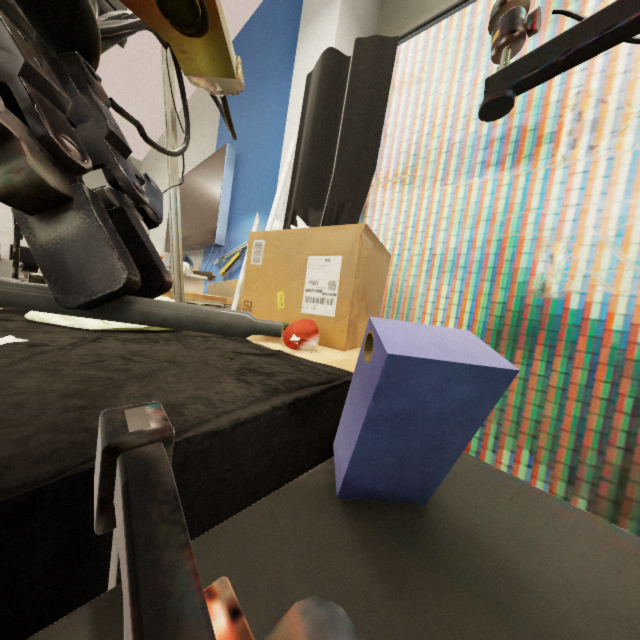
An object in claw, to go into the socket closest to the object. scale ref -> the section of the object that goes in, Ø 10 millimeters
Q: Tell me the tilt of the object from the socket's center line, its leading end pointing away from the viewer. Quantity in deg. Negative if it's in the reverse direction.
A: -0.9
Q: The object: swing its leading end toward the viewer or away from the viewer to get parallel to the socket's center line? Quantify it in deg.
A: Away, 0.9°
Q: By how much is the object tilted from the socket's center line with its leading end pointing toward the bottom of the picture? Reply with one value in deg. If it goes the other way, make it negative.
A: 0.1
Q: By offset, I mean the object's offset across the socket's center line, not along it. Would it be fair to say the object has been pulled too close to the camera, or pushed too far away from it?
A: pulled
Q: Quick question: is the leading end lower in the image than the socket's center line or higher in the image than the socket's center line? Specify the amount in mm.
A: Higher, 2 mm
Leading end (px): [282, 330]
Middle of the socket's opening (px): [368, 346]
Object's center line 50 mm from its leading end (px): [145, 311]
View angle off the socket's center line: 72.3°
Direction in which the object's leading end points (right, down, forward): [0.99, 0.14, 0.06]
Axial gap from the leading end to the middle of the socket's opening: 36 mm
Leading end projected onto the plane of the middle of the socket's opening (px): [375, 342]
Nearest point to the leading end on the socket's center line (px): [283, 335]
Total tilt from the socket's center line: 1.0°
